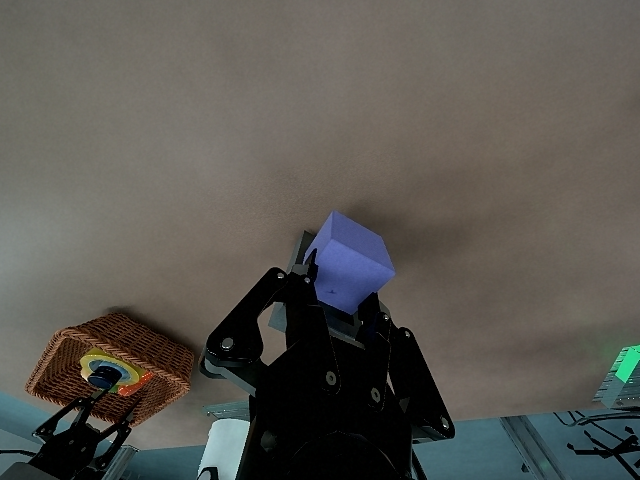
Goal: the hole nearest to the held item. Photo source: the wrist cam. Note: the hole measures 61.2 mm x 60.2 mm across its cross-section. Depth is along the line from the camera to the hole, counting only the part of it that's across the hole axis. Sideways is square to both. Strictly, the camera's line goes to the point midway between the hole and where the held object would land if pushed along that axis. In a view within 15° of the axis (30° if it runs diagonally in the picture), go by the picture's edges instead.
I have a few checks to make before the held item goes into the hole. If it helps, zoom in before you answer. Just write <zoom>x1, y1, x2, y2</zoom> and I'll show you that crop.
<zoom>250, 220, 390, 360</zoom>
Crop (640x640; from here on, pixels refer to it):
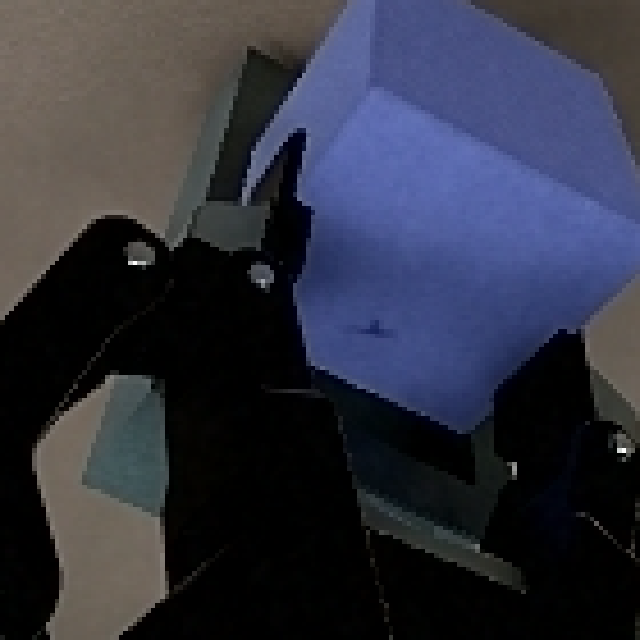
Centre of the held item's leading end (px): [349, 279]
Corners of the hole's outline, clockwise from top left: [256, 189], [452, 294], [478, 488], [221, 364]
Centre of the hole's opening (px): [355, 323]
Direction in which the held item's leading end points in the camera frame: [-0.49, 0.73, 0.48]
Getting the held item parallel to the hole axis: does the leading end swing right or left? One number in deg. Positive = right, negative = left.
0
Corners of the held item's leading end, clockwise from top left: [253, 148], [452, 249], [466, 440], [207, 322]
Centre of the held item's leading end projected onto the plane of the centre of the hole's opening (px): [332, 299]
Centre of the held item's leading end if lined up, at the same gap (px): [373, 303]
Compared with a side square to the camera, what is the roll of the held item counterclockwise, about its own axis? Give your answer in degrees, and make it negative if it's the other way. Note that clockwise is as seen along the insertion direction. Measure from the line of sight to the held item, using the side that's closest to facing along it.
+23
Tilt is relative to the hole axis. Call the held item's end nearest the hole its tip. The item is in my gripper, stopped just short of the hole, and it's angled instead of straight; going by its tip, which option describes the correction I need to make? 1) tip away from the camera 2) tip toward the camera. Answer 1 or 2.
2
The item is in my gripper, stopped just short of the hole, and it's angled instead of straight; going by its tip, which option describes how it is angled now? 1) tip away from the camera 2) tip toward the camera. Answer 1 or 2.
1
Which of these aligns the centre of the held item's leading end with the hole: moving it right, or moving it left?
Right
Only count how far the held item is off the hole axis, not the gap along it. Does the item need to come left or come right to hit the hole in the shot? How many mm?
Right, 8 mm
